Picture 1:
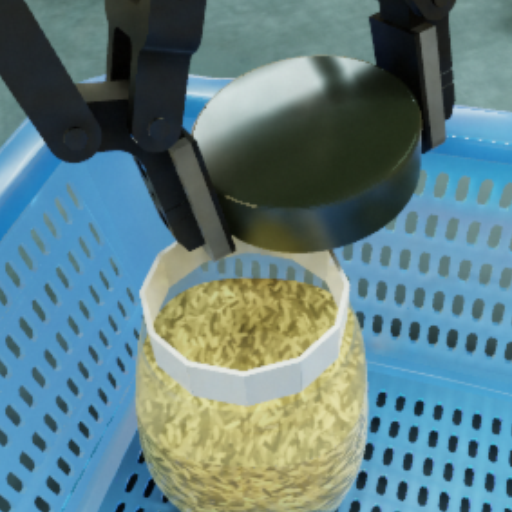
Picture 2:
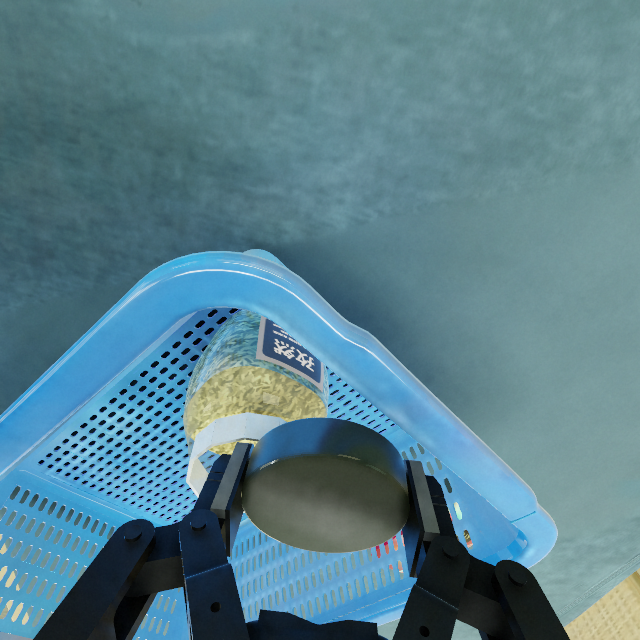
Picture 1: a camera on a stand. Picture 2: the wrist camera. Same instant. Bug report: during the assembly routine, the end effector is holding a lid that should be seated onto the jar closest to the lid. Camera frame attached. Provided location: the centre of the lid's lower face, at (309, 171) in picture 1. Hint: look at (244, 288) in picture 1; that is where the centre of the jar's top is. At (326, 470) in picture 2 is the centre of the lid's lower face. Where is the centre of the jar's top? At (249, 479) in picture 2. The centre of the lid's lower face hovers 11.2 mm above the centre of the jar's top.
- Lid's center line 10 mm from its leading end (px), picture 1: (305, 145)
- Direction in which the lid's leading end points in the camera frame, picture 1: [0.15, 0.59, 0.79]
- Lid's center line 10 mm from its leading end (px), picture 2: (325, 492)
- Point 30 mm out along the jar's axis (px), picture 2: (242, 545)
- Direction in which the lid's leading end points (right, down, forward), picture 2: [0.08, -0.54, 0.84]
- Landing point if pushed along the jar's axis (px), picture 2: (324, 448)
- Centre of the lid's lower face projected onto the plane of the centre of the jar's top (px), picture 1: (309, 200)
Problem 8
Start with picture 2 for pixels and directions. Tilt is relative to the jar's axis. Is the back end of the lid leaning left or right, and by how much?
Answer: Left, 8°
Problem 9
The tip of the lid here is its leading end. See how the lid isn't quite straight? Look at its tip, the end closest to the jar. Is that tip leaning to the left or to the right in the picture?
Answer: Right
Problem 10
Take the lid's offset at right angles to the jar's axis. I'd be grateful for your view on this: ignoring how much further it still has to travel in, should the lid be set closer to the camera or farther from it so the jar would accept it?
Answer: farther
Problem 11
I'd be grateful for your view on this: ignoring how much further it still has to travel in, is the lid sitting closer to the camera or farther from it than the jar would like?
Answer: closer
